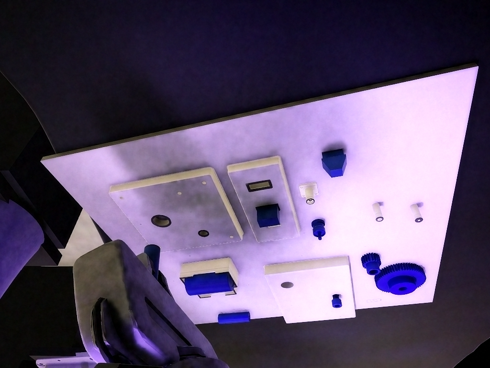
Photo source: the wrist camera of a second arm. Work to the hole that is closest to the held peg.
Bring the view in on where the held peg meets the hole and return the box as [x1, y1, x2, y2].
[110, 200, 210, 300]
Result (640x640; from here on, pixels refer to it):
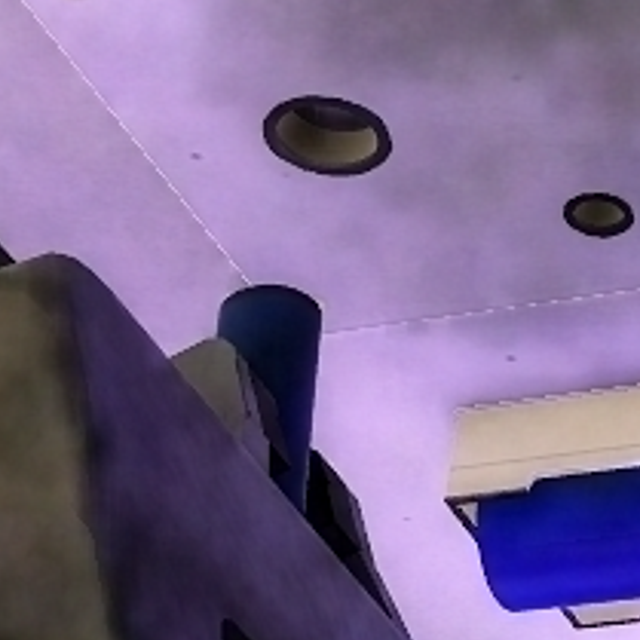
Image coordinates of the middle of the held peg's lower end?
[270, 313]
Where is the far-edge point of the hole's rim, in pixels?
[320, 166]
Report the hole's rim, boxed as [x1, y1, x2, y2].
[277, 105, 377, 168]
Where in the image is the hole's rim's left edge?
[276, 126]
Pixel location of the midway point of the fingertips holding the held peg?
[239, 428]
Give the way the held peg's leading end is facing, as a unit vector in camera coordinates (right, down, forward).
[-0.09, -0.68, 0.73]
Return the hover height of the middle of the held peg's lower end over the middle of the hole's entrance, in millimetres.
34.9 mm
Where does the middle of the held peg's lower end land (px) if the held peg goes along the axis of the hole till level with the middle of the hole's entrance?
[312, 141]
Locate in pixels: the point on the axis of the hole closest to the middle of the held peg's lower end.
[286, 309]
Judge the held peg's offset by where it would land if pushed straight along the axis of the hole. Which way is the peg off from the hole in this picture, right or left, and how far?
Left, 2.2 mm
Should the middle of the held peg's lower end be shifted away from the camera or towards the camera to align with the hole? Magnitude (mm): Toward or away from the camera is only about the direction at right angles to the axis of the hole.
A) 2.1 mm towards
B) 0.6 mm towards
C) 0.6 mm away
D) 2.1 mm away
A
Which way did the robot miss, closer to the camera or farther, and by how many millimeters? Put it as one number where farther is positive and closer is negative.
+2.1 mm
